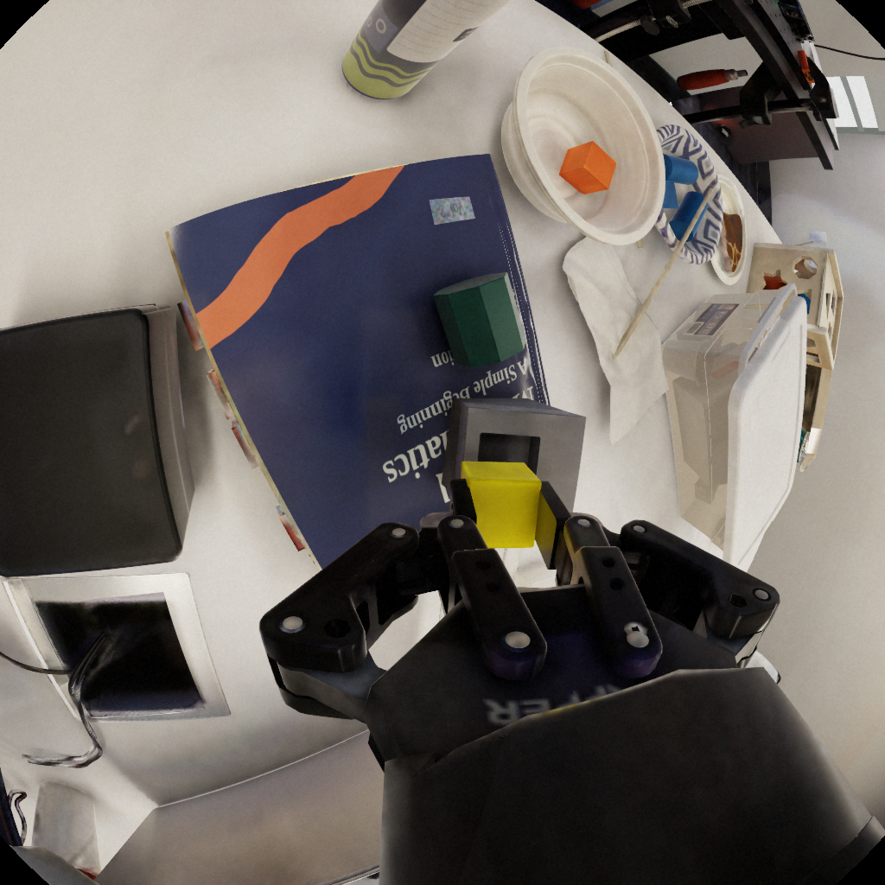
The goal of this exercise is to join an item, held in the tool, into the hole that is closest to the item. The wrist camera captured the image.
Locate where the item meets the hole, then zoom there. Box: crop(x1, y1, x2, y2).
crop(430, 360, 610, 540)
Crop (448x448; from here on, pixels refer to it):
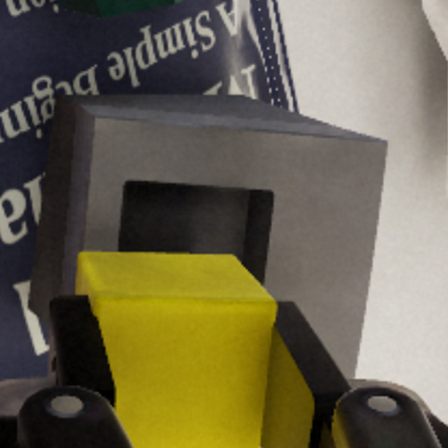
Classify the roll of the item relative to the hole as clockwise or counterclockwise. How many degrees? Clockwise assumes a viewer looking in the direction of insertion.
counterclockwise, 2 degrees
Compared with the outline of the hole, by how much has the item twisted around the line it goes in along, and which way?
Anticlockwise, 2°.
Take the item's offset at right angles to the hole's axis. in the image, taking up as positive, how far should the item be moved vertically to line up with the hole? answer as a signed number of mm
+10 mm
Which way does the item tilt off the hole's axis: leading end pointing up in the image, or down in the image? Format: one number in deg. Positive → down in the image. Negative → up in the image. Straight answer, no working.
-2
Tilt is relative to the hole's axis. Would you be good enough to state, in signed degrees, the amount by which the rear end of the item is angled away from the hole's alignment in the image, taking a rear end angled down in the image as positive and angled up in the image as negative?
+2°
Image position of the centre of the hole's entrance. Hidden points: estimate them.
(192, 261)
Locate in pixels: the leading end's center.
(151, 328)
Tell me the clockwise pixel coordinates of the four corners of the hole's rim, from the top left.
(124, 179), (275, 190), (256, 338), (109, 331)
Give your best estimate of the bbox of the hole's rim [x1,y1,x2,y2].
[109, 179, 275, 338]
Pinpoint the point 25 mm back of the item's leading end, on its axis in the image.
(175, 377)
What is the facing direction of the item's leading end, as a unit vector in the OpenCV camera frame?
[-0.05, -0.21, 0.98]
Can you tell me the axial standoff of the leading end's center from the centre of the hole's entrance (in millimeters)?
13 mm
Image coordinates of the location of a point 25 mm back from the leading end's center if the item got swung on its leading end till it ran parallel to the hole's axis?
(177, 370)
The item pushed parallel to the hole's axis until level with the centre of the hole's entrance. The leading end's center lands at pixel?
(140, 310)
